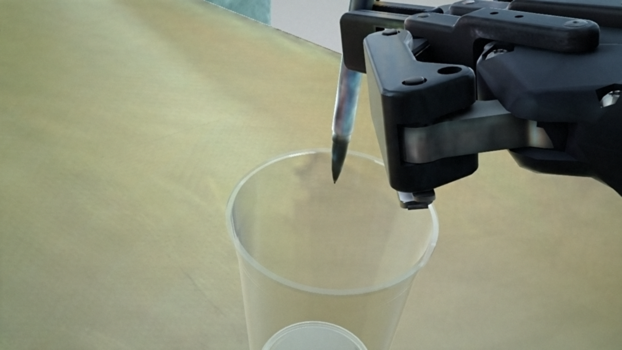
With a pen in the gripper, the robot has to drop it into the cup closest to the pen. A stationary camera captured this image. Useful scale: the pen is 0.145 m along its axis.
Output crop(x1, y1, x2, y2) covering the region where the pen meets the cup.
crop(130, 10, 470, 350)
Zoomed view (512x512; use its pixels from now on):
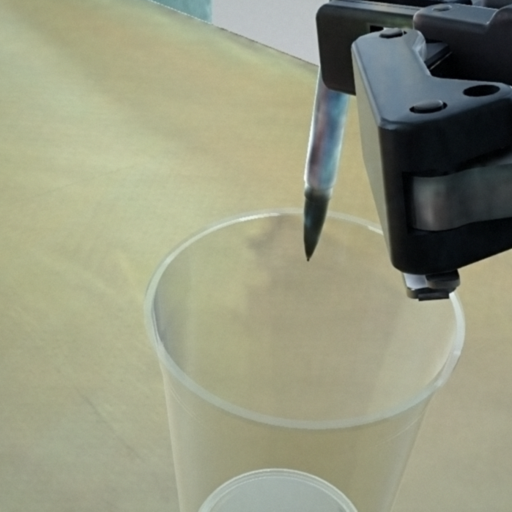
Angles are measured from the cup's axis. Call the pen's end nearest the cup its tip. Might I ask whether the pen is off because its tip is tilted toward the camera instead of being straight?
No
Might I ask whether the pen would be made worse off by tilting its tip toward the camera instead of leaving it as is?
No
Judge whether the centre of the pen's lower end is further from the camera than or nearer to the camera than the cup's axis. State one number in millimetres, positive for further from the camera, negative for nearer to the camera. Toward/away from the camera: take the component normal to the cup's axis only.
15.3
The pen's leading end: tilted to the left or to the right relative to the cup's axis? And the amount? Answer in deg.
Left, 2 degrees
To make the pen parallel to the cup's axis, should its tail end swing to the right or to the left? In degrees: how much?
Left, 2 degrees
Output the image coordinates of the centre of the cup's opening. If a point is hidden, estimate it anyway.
(305, 306)
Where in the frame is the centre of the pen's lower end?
(308, 260)
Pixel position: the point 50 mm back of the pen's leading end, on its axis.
(329, 121)
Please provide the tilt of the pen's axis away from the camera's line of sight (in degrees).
48 degrees
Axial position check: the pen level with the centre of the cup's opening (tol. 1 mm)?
No
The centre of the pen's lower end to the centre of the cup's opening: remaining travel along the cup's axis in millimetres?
4.2 mm
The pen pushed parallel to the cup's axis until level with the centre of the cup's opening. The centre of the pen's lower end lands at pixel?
(306, 271)
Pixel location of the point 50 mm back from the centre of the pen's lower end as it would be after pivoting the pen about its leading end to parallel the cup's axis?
(323, 117)
